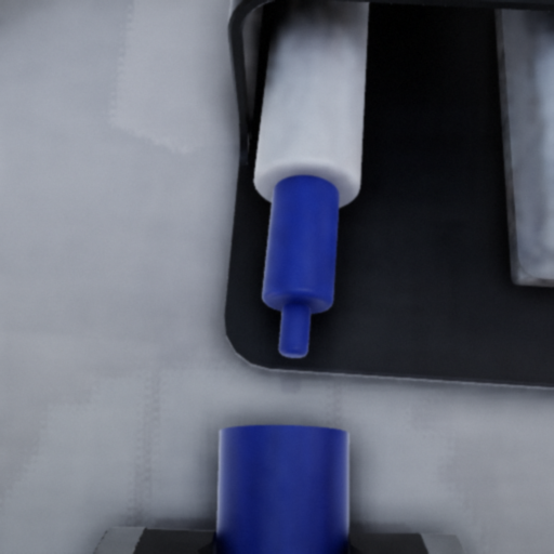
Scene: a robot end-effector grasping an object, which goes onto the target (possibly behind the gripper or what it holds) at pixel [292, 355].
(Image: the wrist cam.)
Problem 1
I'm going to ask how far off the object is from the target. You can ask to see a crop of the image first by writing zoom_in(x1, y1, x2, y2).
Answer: zoom_in(140, 274, 420, 554)
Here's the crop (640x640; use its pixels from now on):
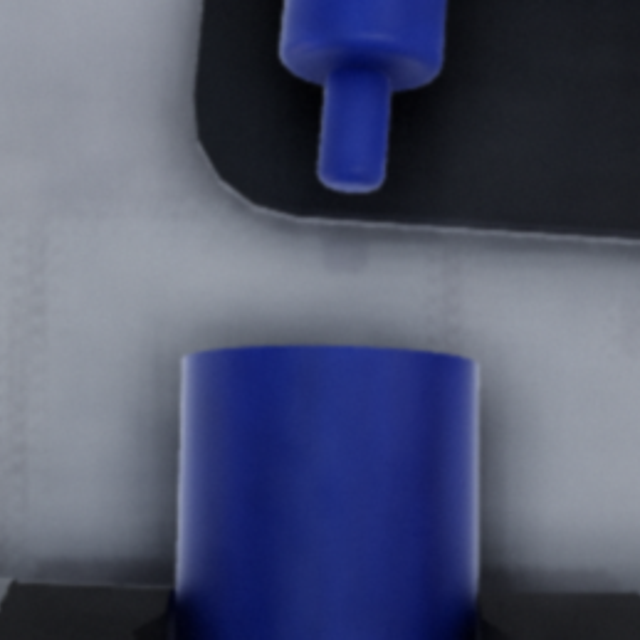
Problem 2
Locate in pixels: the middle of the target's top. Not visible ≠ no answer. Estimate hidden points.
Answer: (350, 187)
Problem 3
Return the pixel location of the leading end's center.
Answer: (330, 363)
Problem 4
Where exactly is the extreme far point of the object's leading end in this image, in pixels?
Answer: (329, 377)
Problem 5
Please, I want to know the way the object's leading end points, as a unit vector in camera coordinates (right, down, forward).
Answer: [0.02, -0.94, 0.35]
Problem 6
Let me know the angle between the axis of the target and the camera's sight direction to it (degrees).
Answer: 77 deg
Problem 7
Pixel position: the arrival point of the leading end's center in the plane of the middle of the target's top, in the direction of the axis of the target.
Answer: (341, 196)
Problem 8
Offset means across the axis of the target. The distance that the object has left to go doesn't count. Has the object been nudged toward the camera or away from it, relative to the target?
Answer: Away from it
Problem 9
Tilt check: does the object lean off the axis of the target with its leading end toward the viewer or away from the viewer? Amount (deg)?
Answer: away, 1 deg
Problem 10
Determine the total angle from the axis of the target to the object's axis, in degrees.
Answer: 3 deg
